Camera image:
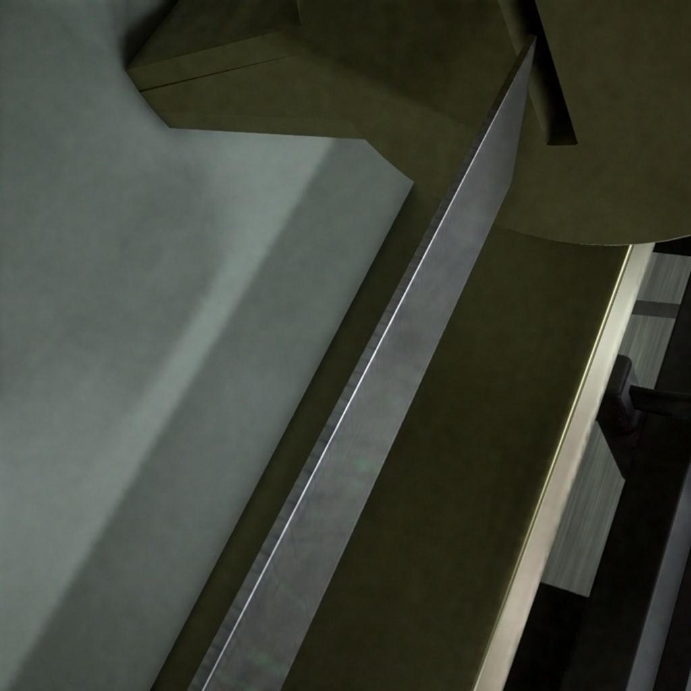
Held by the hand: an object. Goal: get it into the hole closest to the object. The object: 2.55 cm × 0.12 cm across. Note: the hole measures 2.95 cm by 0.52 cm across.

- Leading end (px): x=519, y=113
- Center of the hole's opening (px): x=538, y=70
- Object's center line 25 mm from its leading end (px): x=466, y=224
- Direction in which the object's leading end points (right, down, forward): [0.40, -0.73, 0.55]

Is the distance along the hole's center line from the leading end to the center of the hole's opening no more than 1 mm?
No
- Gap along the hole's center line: 5.2 mm
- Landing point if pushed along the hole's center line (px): x=531, y=89
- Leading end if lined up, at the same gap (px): x=526, y=94

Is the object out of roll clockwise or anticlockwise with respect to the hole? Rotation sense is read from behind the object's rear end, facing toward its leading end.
Clockwise

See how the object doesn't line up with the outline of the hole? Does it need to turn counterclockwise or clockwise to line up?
counterclockwise

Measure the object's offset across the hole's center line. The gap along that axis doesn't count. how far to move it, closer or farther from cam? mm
closer, 4.0 mm

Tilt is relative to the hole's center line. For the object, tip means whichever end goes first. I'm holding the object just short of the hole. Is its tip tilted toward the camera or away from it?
Away from the camera.

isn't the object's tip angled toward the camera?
no
